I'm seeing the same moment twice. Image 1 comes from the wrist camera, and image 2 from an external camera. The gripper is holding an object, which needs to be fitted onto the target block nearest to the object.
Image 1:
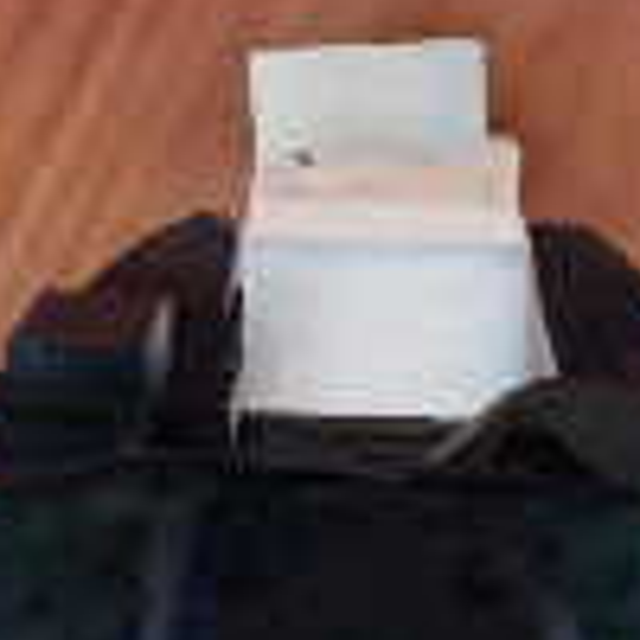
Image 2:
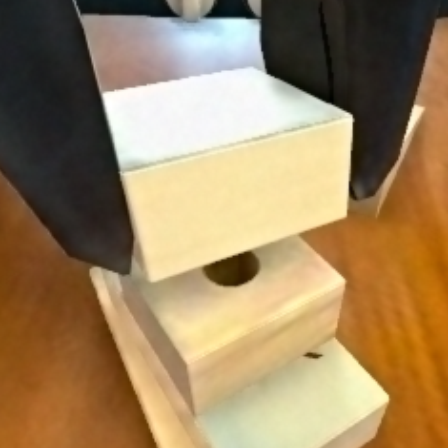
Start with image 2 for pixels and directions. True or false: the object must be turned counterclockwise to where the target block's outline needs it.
True
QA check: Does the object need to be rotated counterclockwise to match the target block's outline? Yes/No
Yes
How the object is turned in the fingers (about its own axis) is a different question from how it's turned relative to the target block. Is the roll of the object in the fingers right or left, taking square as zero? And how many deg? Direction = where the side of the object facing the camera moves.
0.0°
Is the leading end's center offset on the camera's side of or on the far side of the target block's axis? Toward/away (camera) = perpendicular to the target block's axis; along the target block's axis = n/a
Far side
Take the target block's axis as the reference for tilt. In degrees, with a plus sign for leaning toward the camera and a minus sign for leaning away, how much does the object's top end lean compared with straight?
-8.0°
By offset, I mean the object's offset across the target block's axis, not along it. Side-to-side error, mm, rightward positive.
-1.3 mm
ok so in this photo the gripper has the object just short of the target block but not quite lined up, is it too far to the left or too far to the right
too far to the left
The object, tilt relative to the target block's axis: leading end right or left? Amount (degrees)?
Right, 3.2°
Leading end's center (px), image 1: (381, 324)
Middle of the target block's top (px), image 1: (379, 286)
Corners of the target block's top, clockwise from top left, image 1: (248, 178), (496, 162), (507, 393), (265, 407)
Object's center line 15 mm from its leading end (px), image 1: (381, 370)
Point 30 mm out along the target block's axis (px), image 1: (380, 332)
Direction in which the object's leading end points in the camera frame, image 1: [0.04, -0.33, 0.94]
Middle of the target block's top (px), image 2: (226, 263)
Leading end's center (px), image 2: (215, 204)
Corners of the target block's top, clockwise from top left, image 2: (108, 247), (255, 193), (348, 280), (185, 364)
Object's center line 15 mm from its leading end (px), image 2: (203, 109)
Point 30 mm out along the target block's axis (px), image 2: (218, 94)
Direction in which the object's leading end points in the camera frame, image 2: [0.03, 0.79, 0.61]
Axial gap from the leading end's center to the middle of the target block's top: 1.10 cm
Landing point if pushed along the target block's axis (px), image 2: (218, 254)
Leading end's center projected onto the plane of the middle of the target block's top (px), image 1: (381, 308)
